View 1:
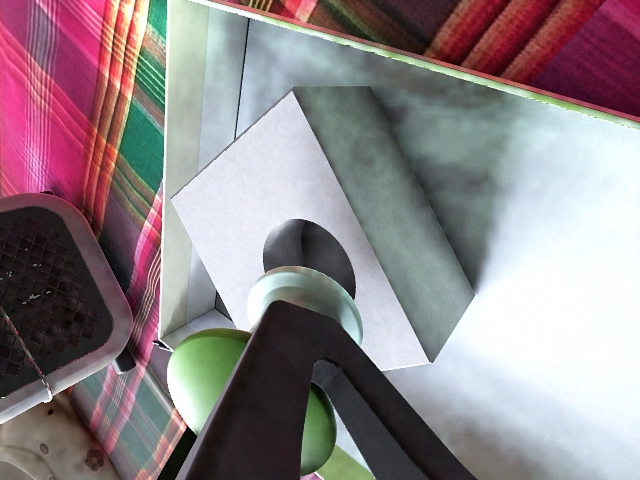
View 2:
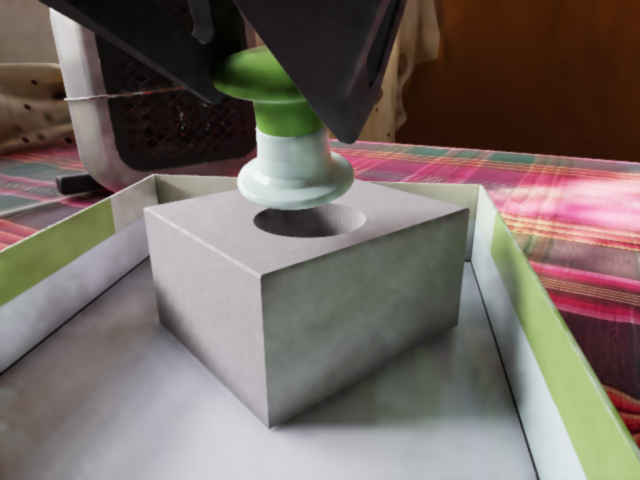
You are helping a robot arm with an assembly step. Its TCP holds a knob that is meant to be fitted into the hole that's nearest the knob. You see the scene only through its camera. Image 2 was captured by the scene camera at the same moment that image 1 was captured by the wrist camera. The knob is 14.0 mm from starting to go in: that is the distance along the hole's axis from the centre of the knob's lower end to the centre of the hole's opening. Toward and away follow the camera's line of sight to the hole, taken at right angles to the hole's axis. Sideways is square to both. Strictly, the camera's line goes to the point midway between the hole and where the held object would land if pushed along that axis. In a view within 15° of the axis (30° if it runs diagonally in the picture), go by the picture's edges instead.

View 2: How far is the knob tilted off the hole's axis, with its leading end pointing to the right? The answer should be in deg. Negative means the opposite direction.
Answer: +3
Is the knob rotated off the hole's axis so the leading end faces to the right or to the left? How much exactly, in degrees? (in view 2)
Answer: right, 3°
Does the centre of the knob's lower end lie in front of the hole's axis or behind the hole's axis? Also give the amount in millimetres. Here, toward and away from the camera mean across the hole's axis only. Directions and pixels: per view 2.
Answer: in front, 10 mm
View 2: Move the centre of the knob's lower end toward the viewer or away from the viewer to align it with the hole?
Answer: away
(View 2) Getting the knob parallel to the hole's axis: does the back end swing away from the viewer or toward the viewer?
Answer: away
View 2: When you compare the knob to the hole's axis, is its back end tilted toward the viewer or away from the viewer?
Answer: toward
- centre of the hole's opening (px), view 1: (305, 273)
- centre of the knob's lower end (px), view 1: (304, 318)
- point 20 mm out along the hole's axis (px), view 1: (258, 303)
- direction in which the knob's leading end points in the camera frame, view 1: [0.34, -0.40, 0.85]
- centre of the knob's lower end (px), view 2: (296, 180)
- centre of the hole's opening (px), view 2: (309, 218)
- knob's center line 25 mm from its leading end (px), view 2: (288, 87)
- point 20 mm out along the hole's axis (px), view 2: (308, 150)
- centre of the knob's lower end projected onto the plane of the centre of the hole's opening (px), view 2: (297, 229)
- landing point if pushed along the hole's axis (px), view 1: (334, 296)
